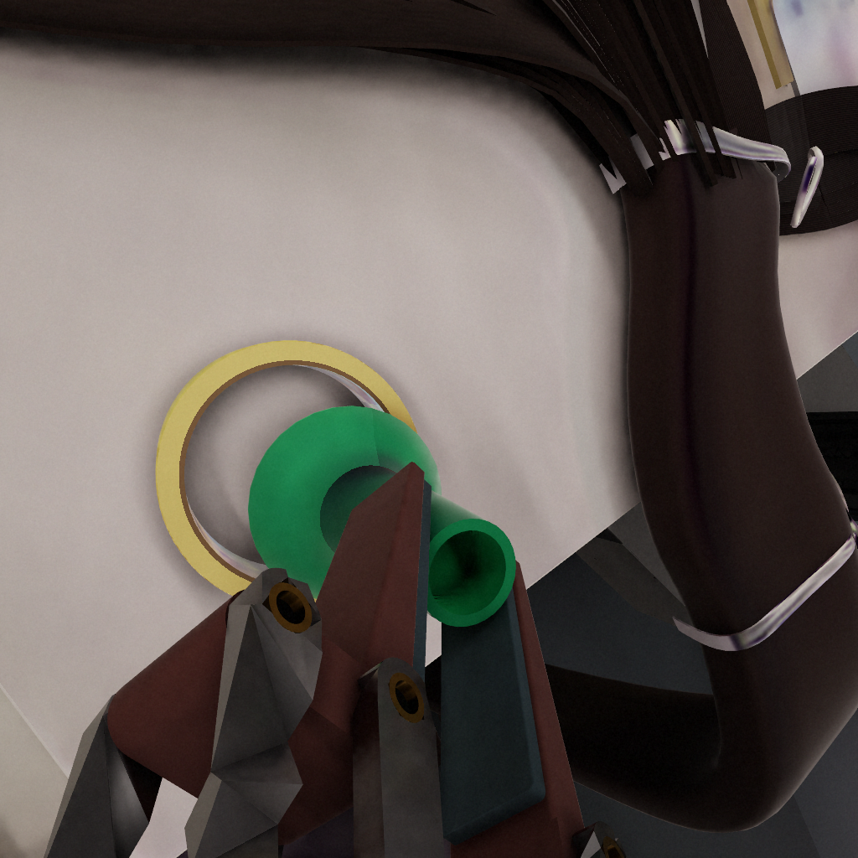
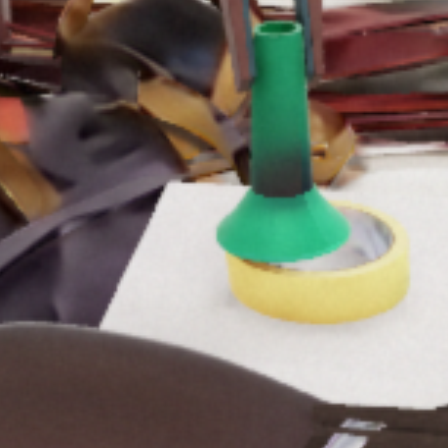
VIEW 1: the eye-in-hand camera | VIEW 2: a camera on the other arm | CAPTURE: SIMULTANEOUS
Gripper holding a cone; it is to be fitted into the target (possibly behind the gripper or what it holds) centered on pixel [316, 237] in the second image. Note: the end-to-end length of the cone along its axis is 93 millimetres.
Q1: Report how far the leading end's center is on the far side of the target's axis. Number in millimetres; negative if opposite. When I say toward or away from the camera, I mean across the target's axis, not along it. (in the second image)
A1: -6
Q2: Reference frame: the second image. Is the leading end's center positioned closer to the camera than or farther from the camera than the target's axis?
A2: Closer
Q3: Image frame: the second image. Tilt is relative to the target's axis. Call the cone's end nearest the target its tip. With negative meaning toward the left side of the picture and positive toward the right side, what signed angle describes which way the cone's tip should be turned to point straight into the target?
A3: -2°
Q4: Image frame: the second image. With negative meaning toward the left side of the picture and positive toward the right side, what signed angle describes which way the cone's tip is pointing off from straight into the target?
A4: +2°
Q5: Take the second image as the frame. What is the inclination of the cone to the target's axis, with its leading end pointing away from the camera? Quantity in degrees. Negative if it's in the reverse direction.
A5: -2
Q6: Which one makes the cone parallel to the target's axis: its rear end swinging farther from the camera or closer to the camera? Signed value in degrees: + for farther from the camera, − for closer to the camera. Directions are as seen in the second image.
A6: -2
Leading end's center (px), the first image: (349, 503)
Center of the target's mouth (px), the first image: (304, 474)
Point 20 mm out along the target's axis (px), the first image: (316, 479)
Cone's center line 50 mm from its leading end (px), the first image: (396, 534)
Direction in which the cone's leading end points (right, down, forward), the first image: [-0.39, -0.05, 0.92]
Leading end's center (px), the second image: (283, 234)
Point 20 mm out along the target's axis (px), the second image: (316, 197)
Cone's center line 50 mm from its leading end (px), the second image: (279, 128)
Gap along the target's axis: 4 mm
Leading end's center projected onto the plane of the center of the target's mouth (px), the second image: (283, 242)
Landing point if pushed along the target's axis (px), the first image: (346, 501)
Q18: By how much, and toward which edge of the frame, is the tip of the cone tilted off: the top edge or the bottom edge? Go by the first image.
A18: 3° toward the top edge
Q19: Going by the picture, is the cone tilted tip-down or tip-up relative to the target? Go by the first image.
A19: tip-up
